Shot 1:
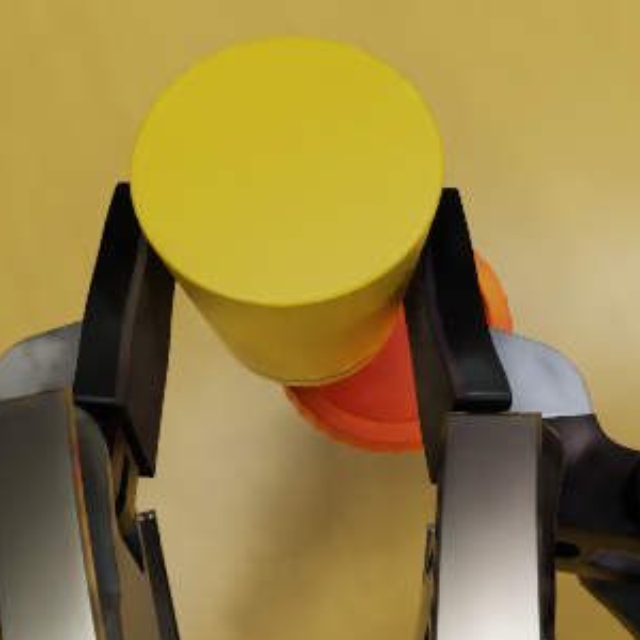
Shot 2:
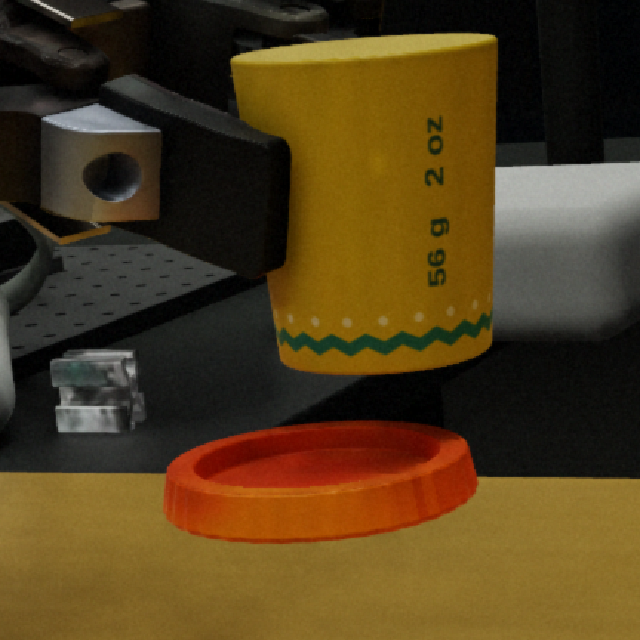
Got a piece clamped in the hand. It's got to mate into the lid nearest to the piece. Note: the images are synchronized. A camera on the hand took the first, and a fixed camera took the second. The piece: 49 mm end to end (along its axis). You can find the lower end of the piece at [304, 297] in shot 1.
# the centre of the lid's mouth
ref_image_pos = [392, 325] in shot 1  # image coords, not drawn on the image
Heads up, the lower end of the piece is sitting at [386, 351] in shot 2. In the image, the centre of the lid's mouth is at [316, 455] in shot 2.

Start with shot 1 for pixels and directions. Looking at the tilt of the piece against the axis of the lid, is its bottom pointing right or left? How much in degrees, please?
left, 1°
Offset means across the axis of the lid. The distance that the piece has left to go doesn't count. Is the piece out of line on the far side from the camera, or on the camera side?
On the far side from the camera, 1.7 mm.
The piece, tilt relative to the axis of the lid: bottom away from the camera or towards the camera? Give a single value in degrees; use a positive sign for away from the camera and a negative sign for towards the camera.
-1
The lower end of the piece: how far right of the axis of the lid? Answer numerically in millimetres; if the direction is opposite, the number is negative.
-16.5
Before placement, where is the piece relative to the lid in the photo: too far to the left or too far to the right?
It's too far to the left.
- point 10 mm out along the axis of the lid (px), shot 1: [394, 308]
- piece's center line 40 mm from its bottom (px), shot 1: [289, 190]
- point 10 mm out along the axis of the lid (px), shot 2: [311, 393]
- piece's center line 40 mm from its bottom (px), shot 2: [367, 104]
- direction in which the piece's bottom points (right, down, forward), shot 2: [0.08, 0.97, 0.25]
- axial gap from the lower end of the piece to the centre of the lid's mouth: 13.7 mm
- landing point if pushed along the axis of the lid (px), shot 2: [392, 433]
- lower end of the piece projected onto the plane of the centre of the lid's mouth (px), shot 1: [309, 321]
